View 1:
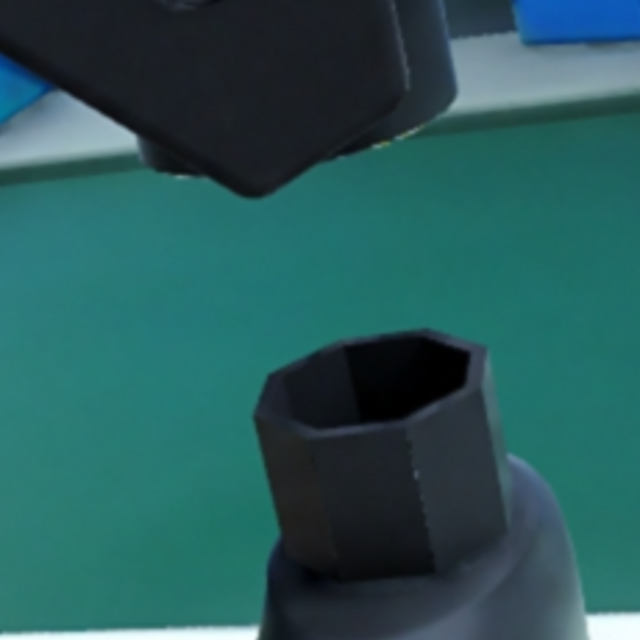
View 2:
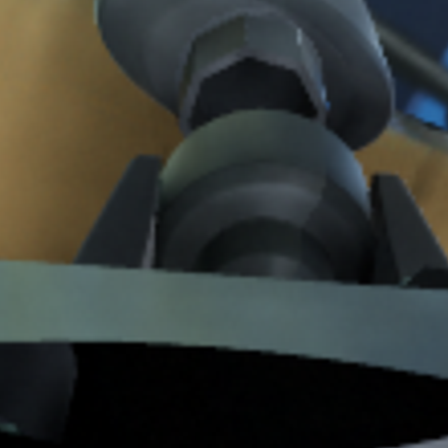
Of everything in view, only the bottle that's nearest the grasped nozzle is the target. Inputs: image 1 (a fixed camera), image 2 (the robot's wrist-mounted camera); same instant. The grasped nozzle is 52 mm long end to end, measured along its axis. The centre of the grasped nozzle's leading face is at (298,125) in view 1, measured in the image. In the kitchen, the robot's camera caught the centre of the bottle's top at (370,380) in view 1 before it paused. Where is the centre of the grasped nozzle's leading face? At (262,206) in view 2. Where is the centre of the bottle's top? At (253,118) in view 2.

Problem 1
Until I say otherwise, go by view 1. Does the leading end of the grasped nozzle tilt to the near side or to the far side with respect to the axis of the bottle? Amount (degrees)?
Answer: near side, 2 deg

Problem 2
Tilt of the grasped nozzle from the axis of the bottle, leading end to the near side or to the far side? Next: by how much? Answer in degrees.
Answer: near side, 2 deg

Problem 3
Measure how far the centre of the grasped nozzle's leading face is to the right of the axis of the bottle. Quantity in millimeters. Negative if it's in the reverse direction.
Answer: -1

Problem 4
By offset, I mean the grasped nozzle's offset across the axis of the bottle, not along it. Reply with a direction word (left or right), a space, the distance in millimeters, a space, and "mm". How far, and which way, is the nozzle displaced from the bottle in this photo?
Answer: left 1 mm
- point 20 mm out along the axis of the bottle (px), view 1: (324,160)
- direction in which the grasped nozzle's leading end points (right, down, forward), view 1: [0.21, 0.92, 0.34]
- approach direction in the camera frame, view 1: [0.20, 0.91, 0.37]
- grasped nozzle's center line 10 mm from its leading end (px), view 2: (263,246)
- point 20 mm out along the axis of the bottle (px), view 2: (258,182)
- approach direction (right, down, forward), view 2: [-0.04, -0.51, 0.86]
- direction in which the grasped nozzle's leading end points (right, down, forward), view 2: [-0.01, -0.51, 0.86]
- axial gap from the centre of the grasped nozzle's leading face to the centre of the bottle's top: 24 mm
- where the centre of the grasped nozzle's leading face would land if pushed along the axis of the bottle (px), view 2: (255,128)
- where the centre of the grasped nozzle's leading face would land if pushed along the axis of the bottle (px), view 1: (354,386)

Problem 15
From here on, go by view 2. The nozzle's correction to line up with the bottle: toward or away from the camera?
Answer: Toward

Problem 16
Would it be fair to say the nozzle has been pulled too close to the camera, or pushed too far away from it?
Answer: pushed
